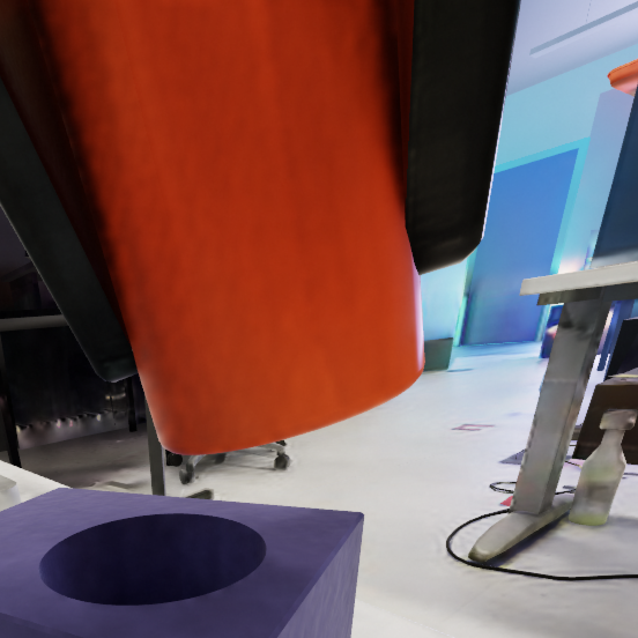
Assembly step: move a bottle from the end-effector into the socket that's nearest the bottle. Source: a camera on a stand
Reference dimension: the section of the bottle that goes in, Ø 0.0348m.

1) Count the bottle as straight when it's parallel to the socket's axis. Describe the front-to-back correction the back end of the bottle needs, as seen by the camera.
Leaning away from the camera
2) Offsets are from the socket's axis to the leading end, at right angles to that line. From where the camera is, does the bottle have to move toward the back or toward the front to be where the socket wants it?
back
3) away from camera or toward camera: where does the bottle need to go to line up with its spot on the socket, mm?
away from camera, 1 mm
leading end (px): (281, 411)
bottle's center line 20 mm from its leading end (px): (250, 245)
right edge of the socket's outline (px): (266, 544)
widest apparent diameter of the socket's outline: 228 px
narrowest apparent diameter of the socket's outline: 89 px
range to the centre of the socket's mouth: 8.1 cm
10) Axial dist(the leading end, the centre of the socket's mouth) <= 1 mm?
no
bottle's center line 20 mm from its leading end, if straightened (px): (285, 236)
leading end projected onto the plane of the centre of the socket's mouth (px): (277, 546)
